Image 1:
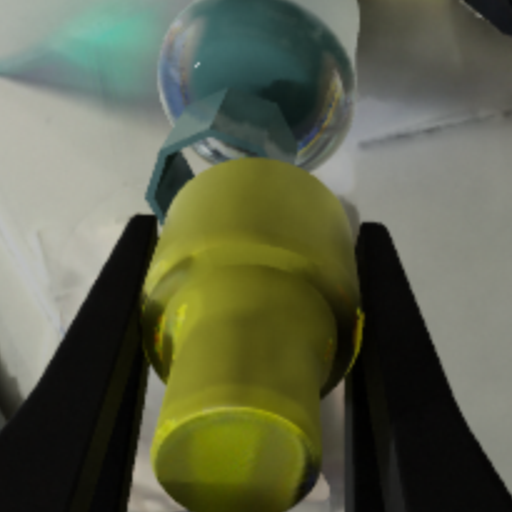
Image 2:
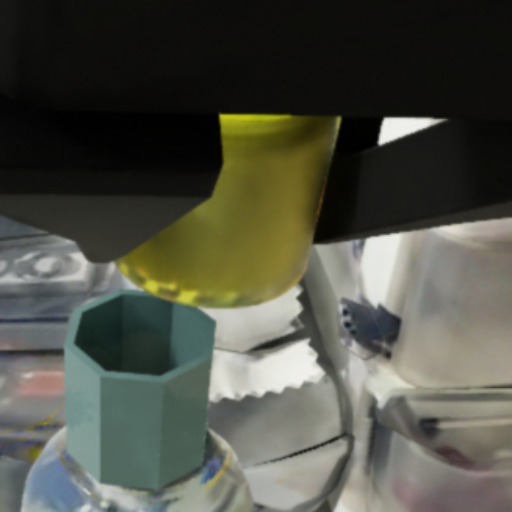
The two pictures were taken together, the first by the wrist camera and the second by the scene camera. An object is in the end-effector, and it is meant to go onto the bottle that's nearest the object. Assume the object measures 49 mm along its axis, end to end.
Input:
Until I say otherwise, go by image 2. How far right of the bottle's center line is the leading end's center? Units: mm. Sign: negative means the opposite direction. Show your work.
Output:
Leading end at (204, 254), bottle at (141, 332)
Gap along the axis ≈ 13.9 mm
Pushed straight on, it lands at (198, 331)
Its miss has a component of 56.7 px right
Scale that way ≈ 6.66 px/mm
Offset = 56.7 / 6.66 = 8.5 mm
Answer: +8.5
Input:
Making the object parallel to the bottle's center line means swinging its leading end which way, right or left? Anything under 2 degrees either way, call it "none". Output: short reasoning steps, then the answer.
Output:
Leading end at (204, 254)
20 mm back along its center line: (225, 121)
If it were straight, that would be at (214, 123)
The difference has a component of 10.7 px right
At about 7.81 px/mm, that's 10.7 / 7.81 = 1.4 mm
Its rear end leans asin(1.4 / 20) = 4° that way, so its leading end points left
Answer: right
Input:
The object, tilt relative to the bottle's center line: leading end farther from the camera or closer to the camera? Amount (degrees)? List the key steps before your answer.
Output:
Leading end at (204, 254)
20 mm back along its center line: (225, 121)
If it were straight, that would be at (214, 123)
The difference has a component of 2.1 px farther from the camera
At about 3.6 px/mm, that's 2.1 / 3.6 = 0.6 mm
Its rear end leans asin(0.6 / 20) = 2° that way, so its leading end points closer to the camera
Answer: 2 degrees closer
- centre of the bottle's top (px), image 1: (215, 196)
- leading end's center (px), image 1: (257, 245)
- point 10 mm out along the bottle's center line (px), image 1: (205, 223)
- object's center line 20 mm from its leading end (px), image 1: (250, 316)
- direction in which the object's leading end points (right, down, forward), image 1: [0.04, -0.34, 0.94]
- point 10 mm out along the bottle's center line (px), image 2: (143, 278)
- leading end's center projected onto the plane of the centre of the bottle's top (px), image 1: (267, 205)
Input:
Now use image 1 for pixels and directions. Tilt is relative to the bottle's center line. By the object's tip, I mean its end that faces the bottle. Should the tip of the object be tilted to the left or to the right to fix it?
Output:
The tip should be tilted to the right.
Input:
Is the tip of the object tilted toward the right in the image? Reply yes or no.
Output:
no
